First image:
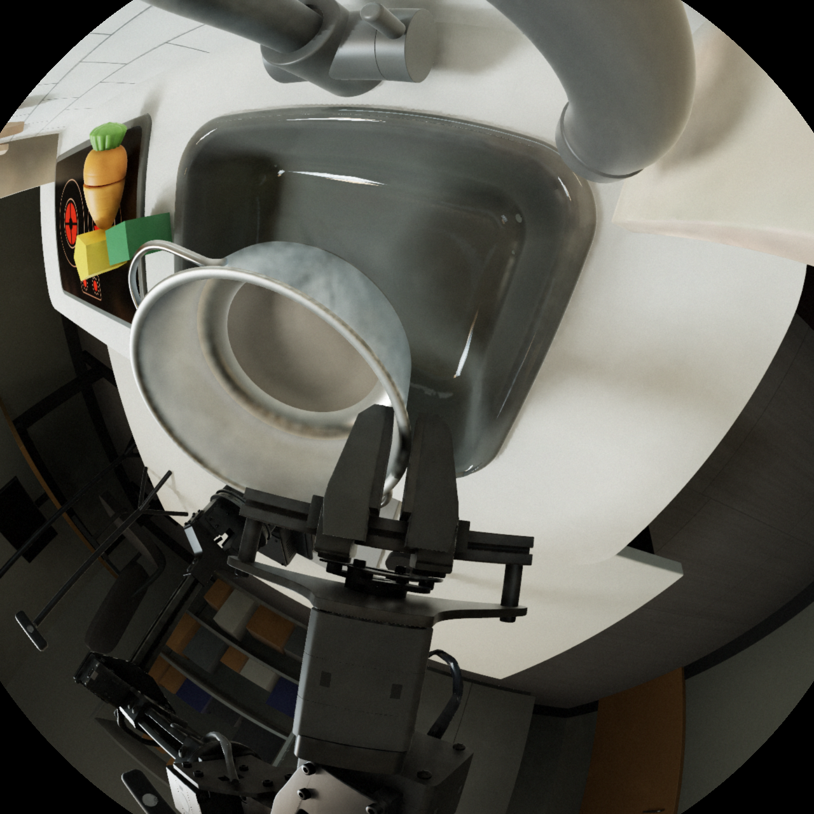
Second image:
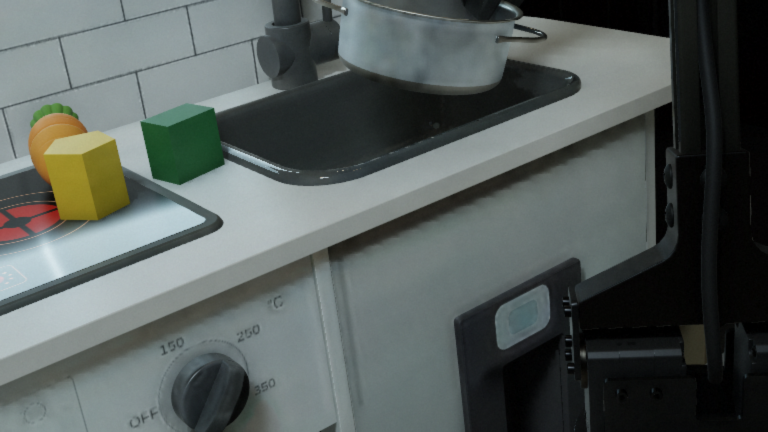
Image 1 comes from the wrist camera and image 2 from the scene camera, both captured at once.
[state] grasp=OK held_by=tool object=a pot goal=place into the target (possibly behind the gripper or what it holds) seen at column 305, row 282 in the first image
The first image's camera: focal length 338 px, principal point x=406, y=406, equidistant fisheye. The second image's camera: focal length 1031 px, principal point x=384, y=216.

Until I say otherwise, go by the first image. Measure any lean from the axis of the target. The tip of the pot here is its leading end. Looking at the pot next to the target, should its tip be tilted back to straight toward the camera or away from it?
Its tip should be tilted back toward the camera.
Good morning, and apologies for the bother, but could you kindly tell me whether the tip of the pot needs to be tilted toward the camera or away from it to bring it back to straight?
Toward
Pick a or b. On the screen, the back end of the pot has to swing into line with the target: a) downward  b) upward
b
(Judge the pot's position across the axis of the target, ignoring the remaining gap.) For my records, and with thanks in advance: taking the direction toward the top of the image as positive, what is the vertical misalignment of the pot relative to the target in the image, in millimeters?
-28 mm
